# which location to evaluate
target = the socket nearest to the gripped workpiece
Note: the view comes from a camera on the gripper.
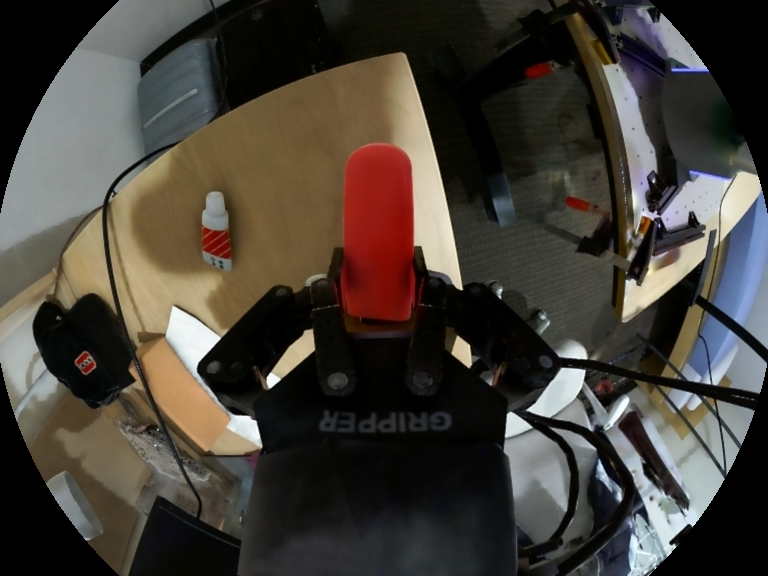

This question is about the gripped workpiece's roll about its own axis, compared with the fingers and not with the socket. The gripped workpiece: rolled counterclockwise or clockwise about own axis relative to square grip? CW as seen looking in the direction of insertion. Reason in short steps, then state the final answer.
Across its leading end, its midline runs from (349, 305) to (410, 311)
Square in the fingers, that would run from (349, 308) to (410, 308)
So it's rolled about 9° clockwise
Final answer: clockwise
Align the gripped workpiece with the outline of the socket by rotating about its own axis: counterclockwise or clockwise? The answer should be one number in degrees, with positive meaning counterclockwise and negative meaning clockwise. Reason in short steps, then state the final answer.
Across its leading end, its midline runs from (349, 305) to (410, 311)
Matched to the socket, that would run from (348, 309) to (410, 307)
So it's rolled about 11° clockwise
Final answer: 11
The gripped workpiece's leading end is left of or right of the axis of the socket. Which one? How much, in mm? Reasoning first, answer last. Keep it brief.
Leading end at (379, 308), socket at (392, 311)
Gap along the axis ≈ 5.0 mm
Pushed straight in, it lands at (379, 313)
Its miss has a component of 12.6 px left
Scale that way ≈ 1.45 px/mm
Offset = 12.6 / 1.45 = 8.7 mm
Final answer: left, 8.7 mm
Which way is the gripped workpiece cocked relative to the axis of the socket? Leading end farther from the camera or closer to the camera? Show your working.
If it were straight, the gripped workpiece would be seen about 45° from end-on
It's seen about 49° from end-on
Its rear end leans 49 - 45 = 4° farther from the camera, so its leading end points closer to the camera
Final answer: closer
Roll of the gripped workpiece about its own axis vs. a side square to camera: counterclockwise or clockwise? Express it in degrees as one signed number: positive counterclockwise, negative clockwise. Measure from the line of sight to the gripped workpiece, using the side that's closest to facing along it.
-9
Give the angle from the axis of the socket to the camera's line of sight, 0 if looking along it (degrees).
44 degrees
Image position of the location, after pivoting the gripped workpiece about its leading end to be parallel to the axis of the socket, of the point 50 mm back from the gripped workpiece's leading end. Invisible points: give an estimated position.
(379, 245)
